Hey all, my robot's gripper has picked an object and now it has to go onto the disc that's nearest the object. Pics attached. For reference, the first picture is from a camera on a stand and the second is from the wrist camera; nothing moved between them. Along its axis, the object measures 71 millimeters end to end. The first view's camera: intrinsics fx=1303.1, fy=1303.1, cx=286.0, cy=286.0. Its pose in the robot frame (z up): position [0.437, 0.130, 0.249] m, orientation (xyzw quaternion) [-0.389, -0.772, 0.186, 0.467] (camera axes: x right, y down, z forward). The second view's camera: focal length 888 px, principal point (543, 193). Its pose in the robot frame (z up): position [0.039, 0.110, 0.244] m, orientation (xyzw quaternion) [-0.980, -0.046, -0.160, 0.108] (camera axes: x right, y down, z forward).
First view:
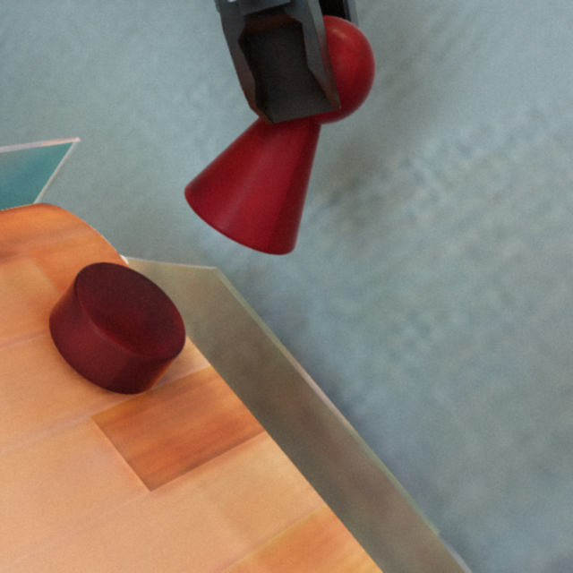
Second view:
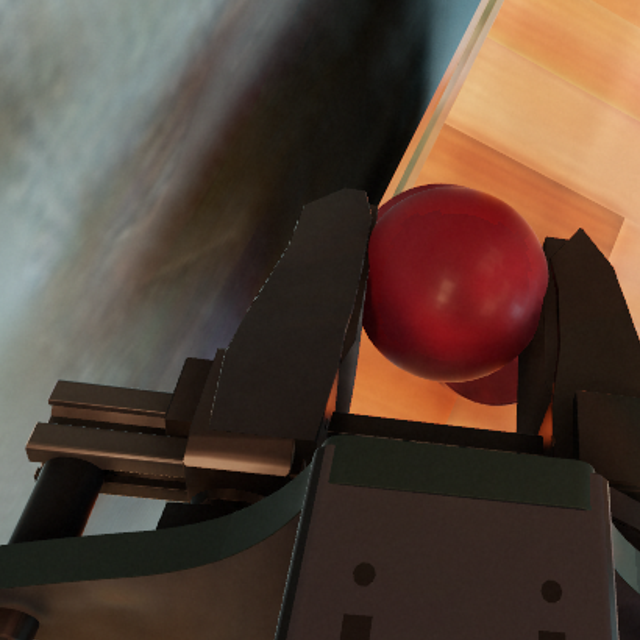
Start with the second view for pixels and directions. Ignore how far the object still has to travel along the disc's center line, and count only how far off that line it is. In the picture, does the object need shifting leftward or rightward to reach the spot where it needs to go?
It needs shifting rightward.
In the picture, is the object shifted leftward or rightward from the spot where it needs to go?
It's shifted leftward.
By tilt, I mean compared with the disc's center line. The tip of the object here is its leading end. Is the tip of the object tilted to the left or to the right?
The tip is tilted to the right.
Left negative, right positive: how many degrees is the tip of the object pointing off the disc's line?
10°
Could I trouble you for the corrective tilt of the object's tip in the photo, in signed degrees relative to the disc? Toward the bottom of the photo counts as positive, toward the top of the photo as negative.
+9°
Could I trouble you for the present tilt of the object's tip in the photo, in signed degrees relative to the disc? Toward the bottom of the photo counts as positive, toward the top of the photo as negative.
-9°
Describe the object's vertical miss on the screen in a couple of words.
Too far up
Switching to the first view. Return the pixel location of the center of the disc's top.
(132, 309)
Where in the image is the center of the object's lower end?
(238, 220)
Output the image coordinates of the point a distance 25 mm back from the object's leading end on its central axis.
(276, 153)
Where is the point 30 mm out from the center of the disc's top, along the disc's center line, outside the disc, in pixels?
(184, 244)
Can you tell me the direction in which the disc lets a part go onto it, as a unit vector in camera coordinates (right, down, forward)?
[-0.58, 0.65, 0.50]
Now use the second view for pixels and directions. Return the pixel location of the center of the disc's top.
(499, 327)
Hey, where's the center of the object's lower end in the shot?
(441, 272)
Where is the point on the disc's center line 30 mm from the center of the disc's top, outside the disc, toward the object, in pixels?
(535, 320)
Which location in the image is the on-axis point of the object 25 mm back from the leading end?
(445, 276)
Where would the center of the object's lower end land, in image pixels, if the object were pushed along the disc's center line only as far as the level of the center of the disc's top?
(411, 287)
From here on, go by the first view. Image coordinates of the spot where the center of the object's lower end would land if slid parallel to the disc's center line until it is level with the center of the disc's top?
(179, 292)
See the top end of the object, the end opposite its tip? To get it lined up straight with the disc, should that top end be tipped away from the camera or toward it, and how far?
Toward the camera, 10 degrees.
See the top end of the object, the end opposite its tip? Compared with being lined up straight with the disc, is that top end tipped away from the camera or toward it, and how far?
Away from the camera, 10 degrees.
